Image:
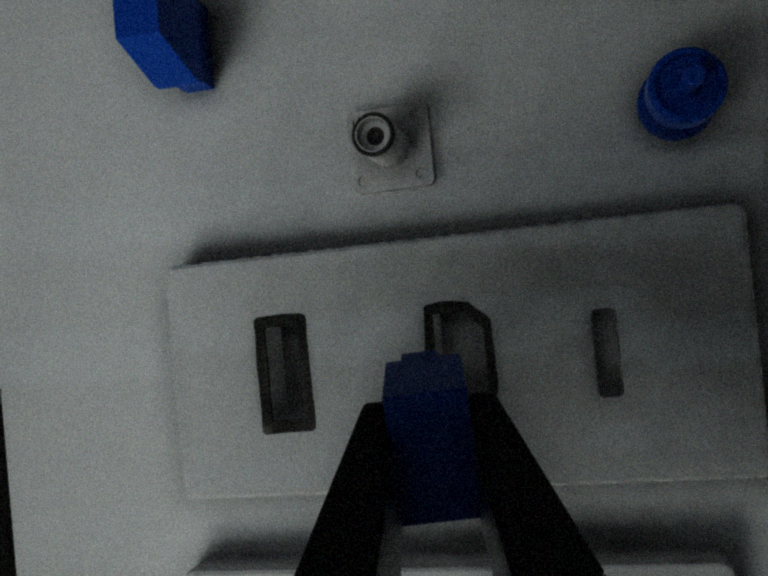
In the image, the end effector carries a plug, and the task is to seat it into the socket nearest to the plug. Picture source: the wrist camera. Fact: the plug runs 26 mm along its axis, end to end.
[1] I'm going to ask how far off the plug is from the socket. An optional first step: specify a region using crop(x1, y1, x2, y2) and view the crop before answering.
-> crop(350, 270, 580, 500)
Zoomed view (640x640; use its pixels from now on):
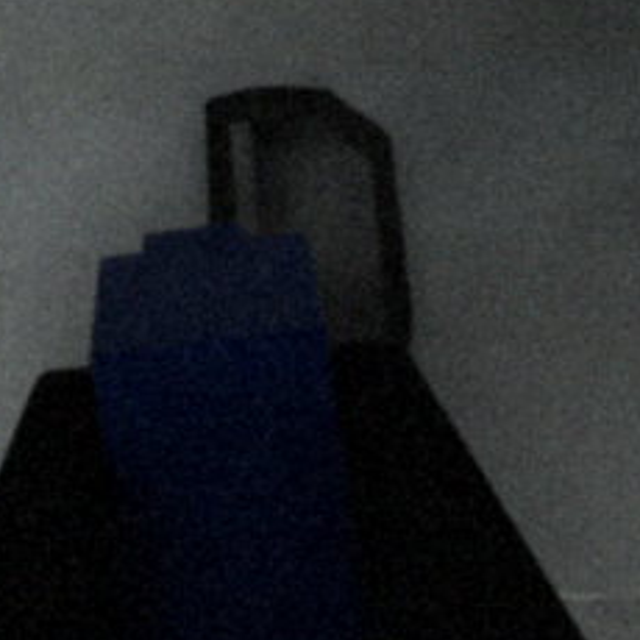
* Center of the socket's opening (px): (304, 246)
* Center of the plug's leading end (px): (222, 346)
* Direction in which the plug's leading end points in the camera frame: [0.04, -0.23, 0.97]
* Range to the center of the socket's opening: 15.2 cm
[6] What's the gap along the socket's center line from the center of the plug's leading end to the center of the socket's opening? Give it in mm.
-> Can't tell exactly from nearly end-on: probably 2 to 18 mm. A side view would settle it.
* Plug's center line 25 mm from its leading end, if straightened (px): (146, 411)
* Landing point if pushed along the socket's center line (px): (252, 320)
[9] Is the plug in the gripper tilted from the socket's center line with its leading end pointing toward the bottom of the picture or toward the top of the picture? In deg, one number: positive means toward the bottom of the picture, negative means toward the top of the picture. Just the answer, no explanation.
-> -13
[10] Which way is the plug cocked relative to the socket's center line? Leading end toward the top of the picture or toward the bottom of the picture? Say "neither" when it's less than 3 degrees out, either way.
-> Up
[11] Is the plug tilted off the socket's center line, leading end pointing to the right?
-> No
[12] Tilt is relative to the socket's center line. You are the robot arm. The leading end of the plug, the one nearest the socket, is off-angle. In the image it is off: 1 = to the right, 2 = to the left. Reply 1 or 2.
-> 2
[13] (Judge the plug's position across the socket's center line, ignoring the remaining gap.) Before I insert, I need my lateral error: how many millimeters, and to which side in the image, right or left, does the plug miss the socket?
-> 4 mm, left
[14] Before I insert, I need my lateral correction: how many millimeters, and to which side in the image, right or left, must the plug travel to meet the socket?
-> 4 mm, right
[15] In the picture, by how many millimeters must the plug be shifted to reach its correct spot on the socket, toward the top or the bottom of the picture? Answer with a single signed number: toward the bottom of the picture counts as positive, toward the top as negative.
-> -5 mm
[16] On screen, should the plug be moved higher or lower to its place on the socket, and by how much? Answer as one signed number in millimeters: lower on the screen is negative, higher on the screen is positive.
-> +5 mm
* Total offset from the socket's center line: 7 mm
